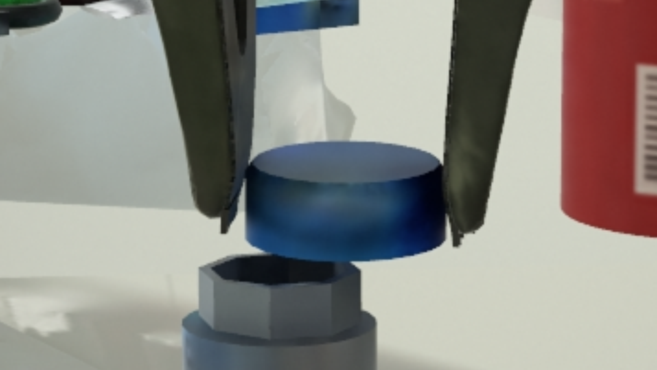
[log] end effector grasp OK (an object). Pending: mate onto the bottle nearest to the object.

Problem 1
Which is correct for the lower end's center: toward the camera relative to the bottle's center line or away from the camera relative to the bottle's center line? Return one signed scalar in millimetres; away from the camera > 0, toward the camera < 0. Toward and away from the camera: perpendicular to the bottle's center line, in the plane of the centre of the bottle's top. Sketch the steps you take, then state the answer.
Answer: Lower end at (345, 236), bottle at (279, 268)
Gap along the axis ≈ 3.1 mm
Pushed straight on, it lands at (345, 259)
Its miss has a component of 8.6 px away from the camera
Scale that way ≈ 1.82 px/mm
Offset = 8.6 / 1.82 = 4.7 mm
Answer: 4.7

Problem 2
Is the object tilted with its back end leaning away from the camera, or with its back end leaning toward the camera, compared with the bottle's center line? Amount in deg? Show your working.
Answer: If it were straight, the object would be seen about 77° from end-on
It's seen about 76° from end-on
Its back end leans 77 - 76 = 1° toward the camera, so its lower end points away from the camera
Answer: Toward, 1°
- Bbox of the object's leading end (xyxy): [245, 211, 446, 261]
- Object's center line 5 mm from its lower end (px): (345, 198)
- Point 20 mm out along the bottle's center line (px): (278, 113)
